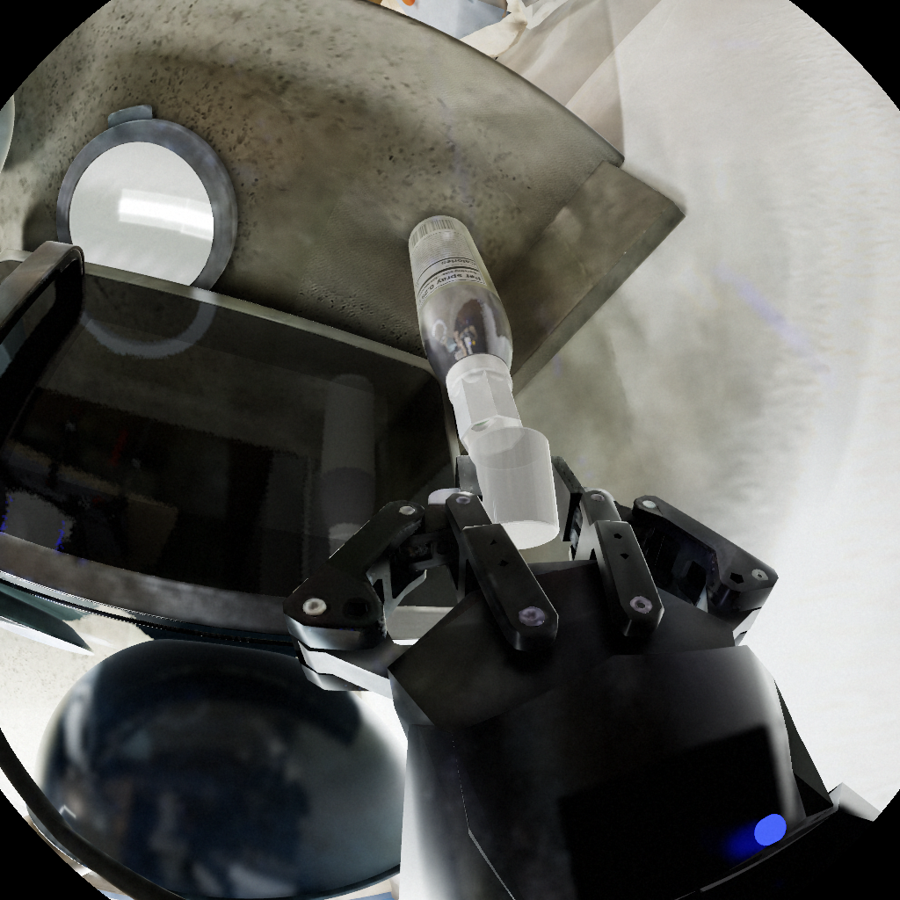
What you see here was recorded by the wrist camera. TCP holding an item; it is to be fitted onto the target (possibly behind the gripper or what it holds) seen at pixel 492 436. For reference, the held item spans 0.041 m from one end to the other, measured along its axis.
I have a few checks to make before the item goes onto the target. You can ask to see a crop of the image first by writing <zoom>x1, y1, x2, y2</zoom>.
<zoom>390, 340, 590, 540</zoom>
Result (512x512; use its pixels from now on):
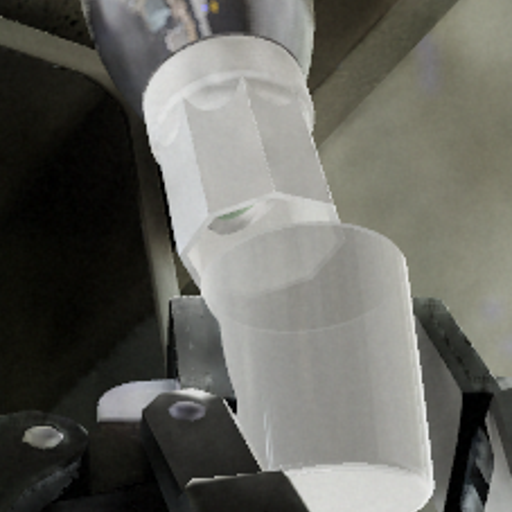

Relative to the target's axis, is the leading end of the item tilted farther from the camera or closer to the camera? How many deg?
closer, 1°

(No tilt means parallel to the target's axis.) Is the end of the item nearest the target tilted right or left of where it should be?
right

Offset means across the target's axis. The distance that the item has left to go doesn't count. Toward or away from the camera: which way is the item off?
Away from the camera

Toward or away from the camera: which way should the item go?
Toward the camera
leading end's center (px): [303, 282]
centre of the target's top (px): [263, 248]
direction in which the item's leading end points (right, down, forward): [-0.02, -0.84, 0.54]
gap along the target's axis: 7.8 mm
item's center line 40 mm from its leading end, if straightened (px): [359, 493]
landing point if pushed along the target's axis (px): [294, 246]
